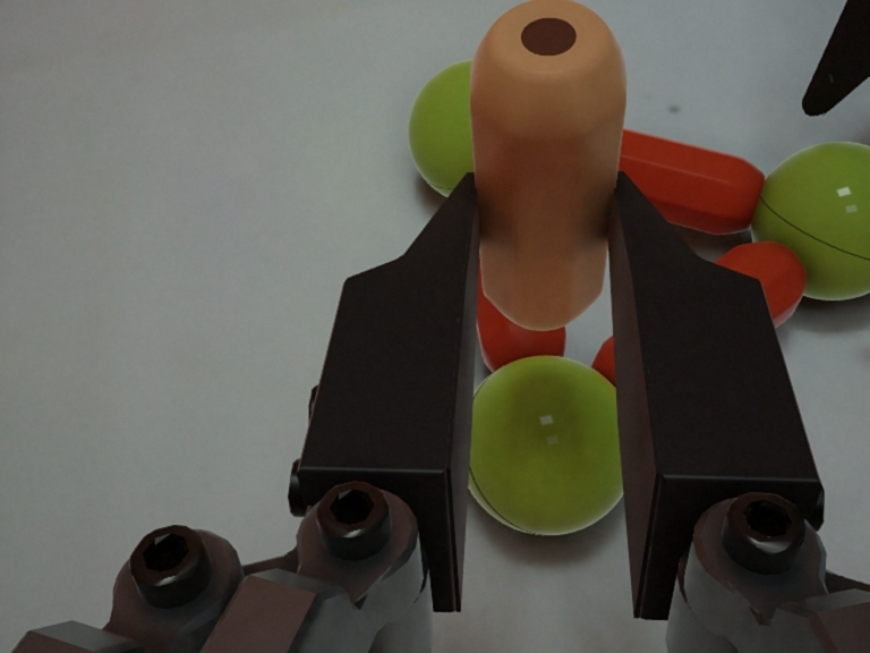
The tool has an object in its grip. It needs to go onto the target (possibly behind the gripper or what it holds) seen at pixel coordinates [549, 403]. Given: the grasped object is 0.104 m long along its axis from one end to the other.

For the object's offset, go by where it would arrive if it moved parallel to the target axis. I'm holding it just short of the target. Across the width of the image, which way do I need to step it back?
To the right.
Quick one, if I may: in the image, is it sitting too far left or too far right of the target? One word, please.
left
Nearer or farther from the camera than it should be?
farther
